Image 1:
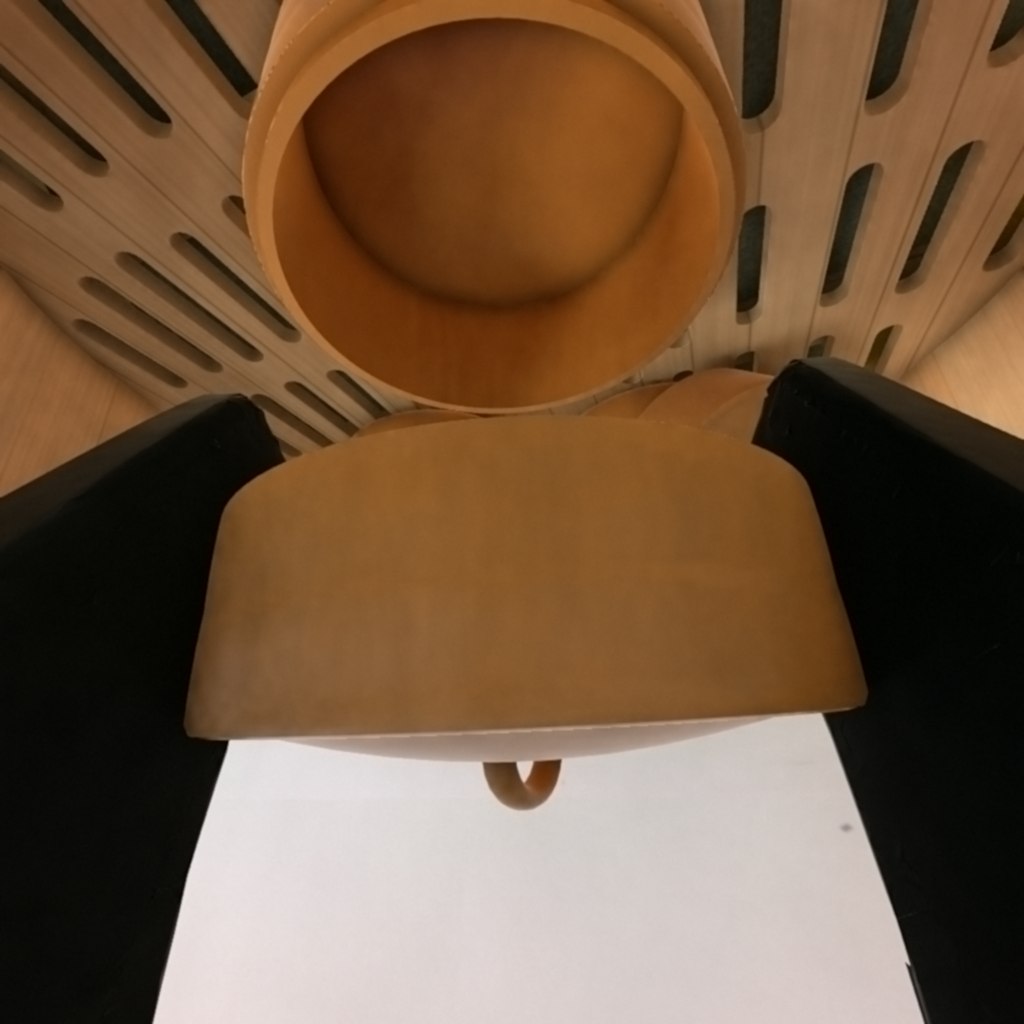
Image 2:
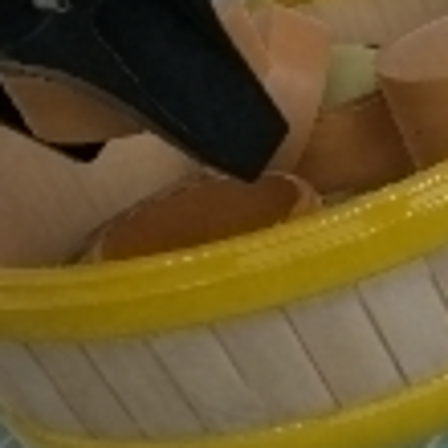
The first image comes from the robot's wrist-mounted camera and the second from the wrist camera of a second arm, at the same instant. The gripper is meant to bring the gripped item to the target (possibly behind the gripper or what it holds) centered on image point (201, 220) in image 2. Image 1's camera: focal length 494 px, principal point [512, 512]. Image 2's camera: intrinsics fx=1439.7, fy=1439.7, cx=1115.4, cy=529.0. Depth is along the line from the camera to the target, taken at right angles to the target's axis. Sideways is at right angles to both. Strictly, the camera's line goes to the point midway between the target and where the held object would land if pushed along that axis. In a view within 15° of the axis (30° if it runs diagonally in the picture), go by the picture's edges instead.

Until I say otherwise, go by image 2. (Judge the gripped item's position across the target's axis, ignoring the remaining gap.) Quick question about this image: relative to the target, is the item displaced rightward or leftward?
It's displaced rightward.
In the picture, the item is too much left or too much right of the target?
Too much right
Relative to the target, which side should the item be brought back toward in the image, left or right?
Left
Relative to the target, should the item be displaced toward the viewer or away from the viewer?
Toward the viewer
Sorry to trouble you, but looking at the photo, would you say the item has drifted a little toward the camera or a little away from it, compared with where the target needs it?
away
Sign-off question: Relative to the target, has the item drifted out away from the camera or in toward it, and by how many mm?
Out away from the camera, 4.3 mm
